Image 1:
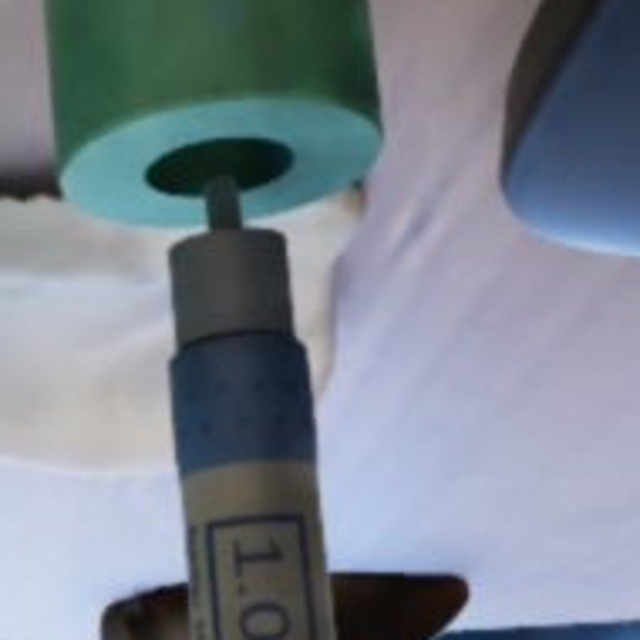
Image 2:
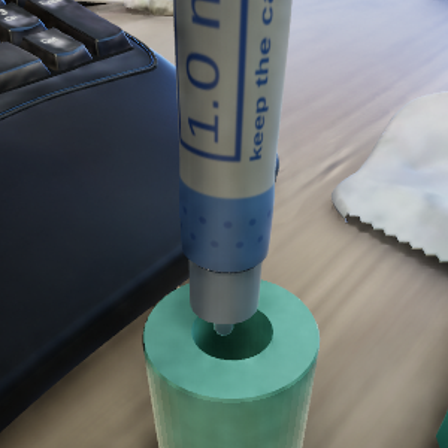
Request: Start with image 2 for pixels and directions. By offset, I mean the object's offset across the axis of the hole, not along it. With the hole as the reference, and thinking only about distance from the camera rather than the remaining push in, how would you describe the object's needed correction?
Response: Further from the camera

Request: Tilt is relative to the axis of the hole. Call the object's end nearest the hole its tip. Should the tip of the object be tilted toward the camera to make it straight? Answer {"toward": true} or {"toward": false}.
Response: {"toward": false}

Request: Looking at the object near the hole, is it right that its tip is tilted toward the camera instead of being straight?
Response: Yes

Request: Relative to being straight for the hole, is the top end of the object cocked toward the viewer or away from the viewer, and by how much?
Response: Away from the viewer, 2°

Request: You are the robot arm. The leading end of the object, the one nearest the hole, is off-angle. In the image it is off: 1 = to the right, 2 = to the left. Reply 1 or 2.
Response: 2

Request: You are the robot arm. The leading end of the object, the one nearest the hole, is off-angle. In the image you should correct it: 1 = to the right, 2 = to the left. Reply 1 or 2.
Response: 1

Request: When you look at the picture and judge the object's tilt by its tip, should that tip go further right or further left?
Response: The tip should go further right.

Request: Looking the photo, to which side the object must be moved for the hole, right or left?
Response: Right

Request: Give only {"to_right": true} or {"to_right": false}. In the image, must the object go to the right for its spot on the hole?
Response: {"to_right": true}

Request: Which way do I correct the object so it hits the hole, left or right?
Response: right
